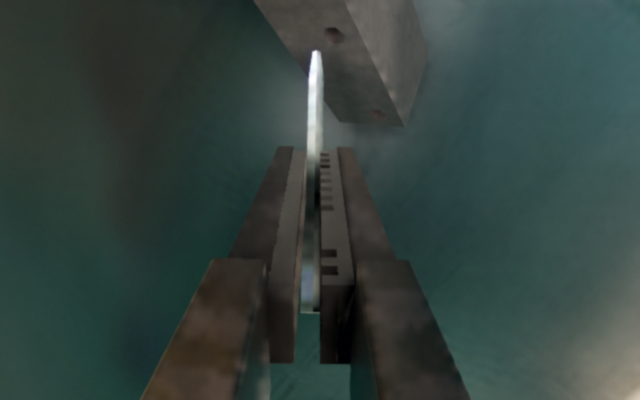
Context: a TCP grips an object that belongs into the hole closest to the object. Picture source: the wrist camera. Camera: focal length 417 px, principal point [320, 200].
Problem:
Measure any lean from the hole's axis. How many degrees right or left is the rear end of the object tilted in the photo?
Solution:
18° right.
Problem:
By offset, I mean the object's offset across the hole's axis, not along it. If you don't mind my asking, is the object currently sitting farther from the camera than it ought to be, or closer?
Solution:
closer
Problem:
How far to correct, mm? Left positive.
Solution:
-3 mm
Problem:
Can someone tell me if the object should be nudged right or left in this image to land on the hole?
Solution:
It should be nudged right.
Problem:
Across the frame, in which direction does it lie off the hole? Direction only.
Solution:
left
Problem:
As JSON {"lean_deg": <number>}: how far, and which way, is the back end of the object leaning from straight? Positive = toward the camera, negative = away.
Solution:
{"lean_deg": 6}
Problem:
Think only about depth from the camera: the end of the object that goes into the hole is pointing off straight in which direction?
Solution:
Away from the camera
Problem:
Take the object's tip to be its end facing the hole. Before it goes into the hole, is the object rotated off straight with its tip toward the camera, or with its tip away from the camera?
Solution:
It's rotated with its tip away from the camera.
